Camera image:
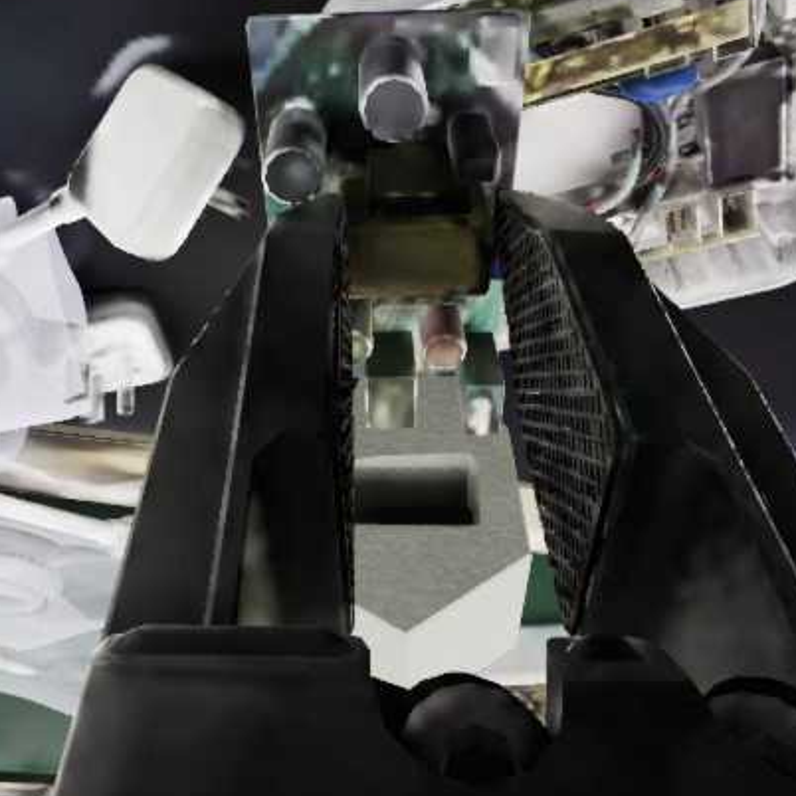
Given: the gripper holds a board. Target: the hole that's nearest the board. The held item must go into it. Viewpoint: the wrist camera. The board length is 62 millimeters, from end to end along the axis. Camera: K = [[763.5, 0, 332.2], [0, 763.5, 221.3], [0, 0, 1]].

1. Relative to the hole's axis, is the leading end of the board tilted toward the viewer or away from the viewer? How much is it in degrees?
7 deg toward

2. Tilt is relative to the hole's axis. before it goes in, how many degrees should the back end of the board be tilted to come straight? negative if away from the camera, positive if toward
+7°

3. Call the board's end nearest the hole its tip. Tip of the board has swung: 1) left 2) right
1

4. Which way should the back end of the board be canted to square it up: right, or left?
It should be canted left.

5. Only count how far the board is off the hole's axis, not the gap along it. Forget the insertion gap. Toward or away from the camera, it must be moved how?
Away from the camera

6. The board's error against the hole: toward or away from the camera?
Toward

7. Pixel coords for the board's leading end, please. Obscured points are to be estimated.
(390, 403)

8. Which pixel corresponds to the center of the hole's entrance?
(397, 489)

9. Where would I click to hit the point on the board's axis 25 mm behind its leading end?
(390, 280)

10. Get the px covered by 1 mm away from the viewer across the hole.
3.9

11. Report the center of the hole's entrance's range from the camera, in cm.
19.2 cm

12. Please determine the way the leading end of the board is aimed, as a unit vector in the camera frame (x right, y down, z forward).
[0.04, 0.84, 0.55]

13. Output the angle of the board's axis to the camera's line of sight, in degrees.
43

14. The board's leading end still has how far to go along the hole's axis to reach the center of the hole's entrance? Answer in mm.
63.9 mm

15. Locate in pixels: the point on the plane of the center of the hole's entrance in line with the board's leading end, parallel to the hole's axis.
(400, 585)

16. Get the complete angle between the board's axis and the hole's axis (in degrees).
7
